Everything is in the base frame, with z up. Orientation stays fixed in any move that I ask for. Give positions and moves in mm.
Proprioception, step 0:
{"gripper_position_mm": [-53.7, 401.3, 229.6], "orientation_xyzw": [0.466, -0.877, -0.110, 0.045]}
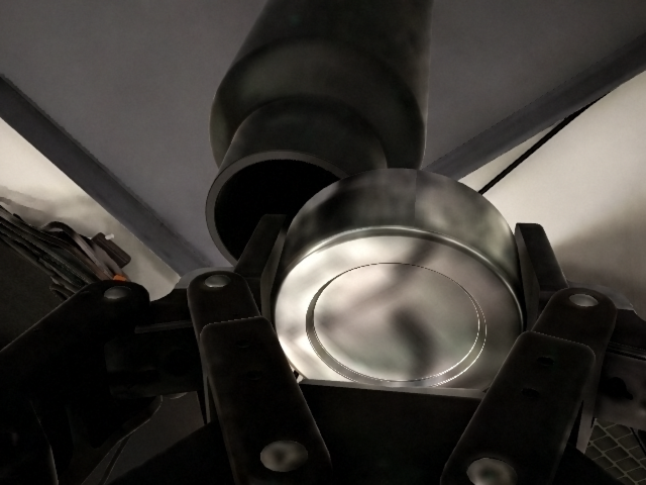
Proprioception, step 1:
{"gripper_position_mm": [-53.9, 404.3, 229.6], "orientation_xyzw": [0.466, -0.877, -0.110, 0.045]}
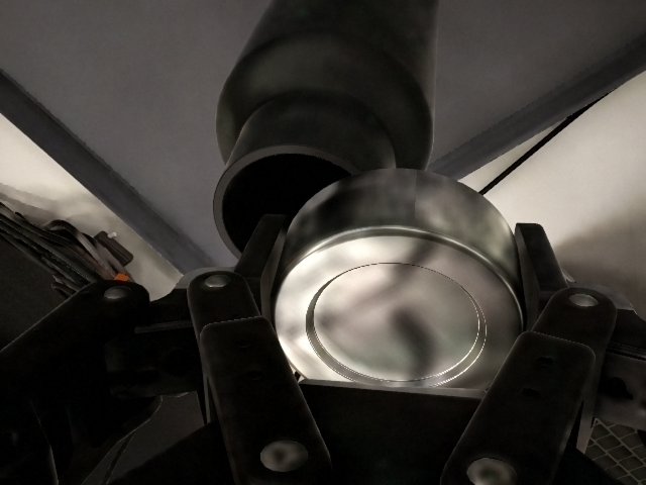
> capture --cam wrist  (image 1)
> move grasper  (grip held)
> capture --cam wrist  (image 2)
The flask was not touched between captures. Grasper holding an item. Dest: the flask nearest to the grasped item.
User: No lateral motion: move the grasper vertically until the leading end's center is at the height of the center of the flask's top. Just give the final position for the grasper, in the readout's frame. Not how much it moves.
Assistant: [-53.9, 404.3, 208.7]
